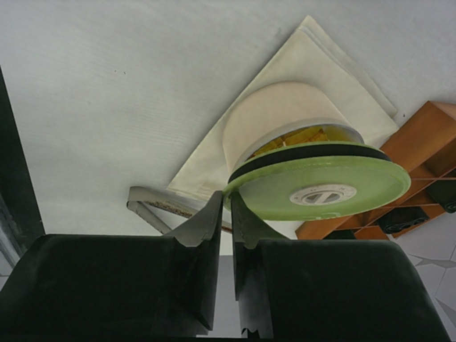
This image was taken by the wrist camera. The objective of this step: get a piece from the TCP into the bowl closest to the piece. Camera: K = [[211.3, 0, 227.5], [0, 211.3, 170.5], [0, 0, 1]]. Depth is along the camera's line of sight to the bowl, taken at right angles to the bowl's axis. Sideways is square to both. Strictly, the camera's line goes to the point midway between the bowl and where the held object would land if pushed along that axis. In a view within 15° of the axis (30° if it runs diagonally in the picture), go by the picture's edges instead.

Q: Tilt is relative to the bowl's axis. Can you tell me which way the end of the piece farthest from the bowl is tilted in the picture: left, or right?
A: Left

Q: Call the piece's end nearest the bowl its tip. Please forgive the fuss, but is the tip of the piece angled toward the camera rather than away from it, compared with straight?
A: Yes

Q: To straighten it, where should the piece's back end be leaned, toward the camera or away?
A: It should be leaned toward the camera.

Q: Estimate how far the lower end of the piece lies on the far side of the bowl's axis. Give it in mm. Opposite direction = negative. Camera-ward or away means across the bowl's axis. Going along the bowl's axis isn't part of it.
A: -24

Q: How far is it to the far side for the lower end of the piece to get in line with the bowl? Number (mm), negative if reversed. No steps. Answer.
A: +24
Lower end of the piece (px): [301, 181]
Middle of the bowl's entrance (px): [296, 176]
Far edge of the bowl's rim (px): [308, 201]
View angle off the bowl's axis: 59°
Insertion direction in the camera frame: [-0.18, -0.76, 0.62]
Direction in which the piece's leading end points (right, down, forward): [0.01, -0.90, 0.44]
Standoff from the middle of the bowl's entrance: 20 mm
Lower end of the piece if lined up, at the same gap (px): [305, 195]
